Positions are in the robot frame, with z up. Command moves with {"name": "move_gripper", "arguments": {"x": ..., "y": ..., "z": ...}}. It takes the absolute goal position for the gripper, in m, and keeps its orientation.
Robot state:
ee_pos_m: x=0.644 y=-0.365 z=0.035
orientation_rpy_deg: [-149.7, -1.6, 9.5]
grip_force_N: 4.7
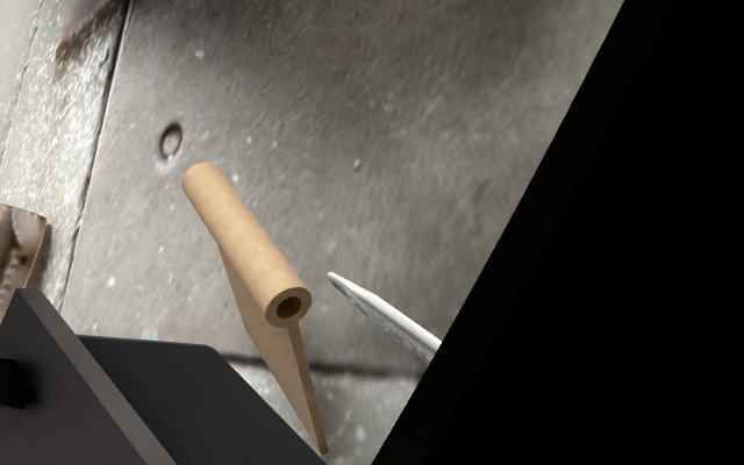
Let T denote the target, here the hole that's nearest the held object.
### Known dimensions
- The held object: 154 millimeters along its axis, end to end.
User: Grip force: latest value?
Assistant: 4.7 N

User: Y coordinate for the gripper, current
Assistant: -0.365

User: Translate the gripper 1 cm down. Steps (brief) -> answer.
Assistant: Now at x=0.644 y=-0.365 z=0.035
Move by x=0.000 y=0.000 z=-0.010
x: 0.644 + 0.000 = 0.644
y: -0.365 + 0.000 = -0.365
z: 0.035 - 0.010 = 0.025
=> {"name": "move_gripper", "arguments": {"x": 0.644, "y": -0.365, "z": 0.025}}
